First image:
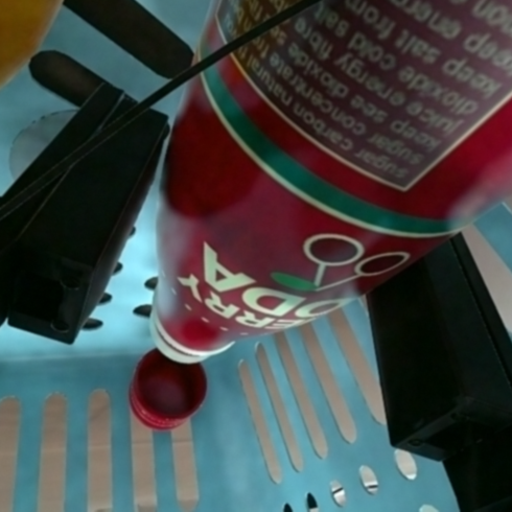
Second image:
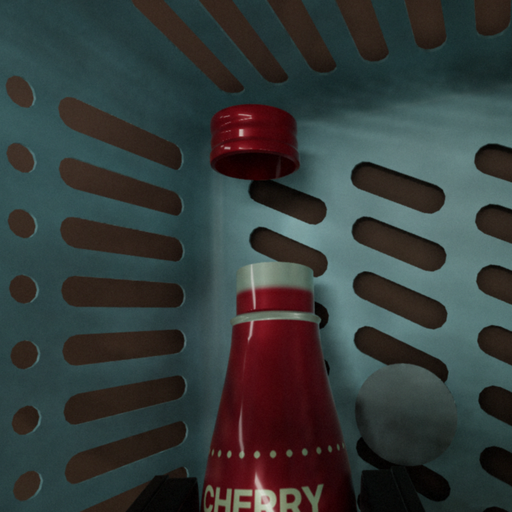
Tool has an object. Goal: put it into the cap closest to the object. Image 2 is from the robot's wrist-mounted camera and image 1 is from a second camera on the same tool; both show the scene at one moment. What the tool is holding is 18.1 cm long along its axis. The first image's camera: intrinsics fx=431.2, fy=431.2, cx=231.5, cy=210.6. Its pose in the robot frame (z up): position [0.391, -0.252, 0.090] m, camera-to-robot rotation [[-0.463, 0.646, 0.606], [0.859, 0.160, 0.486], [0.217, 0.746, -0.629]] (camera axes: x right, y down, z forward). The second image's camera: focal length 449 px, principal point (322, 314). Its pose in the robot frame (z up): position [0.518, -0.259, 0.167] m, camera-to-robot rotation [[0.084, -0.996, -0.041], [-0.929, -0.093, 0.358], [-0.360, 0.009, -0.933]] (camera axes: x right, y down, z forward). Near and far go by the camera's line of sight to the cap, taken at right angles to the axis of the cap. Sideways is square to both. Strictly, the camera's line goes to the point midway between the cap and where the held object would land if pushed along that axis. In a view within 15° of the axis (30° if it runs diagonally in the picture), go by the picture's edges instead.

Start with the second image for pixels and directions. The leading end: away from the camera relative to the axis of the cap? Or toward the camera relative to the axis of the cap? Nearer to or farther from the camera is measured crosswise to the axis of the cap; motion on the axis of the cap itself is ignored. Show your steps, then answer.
The second image: leading end at (275, 273), cap at (255, 167)
The first image: leading end at (187, 323), cap at (171, 380)
Let g be the gap along the axis, d the offset away from the second image's camera, and s the offset to the right in the second image
s ≈ 5.5 mm
In the second image it looks 37.8 mm out along the axis: 0.95 g + 0.32 d - 0.01 s = 37.8
In the first image it looks 19.5 mm out along the axis: 0.44 g + 0.88 d - 0.18 s = 19.5
Solving: g = 38.5 mm, d = 4.0 mm
Final answer: away

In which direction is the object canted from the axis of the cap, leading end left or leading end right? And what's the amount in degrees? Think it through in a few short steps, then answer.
Leading end at (275, 273)
50 mm back along its center line: (277, 409)
If it were straight, that would be at (280, 406)
The difference has a component of 3.3 px left
At about 2.76 px/mm, that's 3.3 / 2.76 = 1.2 mm
Its back end leans asin(1.2 / 50) = 1° that way, so its leading end points right
Final answer: right, 1°

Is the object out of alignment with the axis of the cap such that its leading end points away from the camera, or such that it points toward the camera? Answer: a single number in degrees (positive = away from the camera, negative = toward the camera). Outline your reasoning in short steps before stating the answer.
If it were straight, the object would be seen about 84° from end-on
It's seen about 74° from end-on
Its back end leans 84 - 74 = 10° toward the camera, so its leading end points away from the camera
Final answer: 10

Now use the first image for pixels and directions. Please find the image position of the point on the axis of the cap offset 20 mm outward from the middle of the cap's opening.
(184, 360)

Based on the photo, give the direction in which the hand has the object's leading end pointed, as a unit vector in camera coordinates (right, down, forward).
[-0.32, 0.53, 0.78]

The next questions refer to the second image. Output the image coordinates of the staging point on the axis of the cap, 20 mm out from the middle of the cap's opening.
(258, 221)

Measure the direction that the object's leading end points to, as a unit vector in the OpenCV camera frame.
[-0.04, -0.98, 0.18]

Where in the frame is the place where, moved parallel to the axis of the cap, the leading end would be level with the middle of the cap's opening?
(270, 171)

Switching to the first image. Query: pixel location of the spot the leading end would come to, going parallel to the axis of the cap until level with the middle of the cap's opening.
(163, 366)
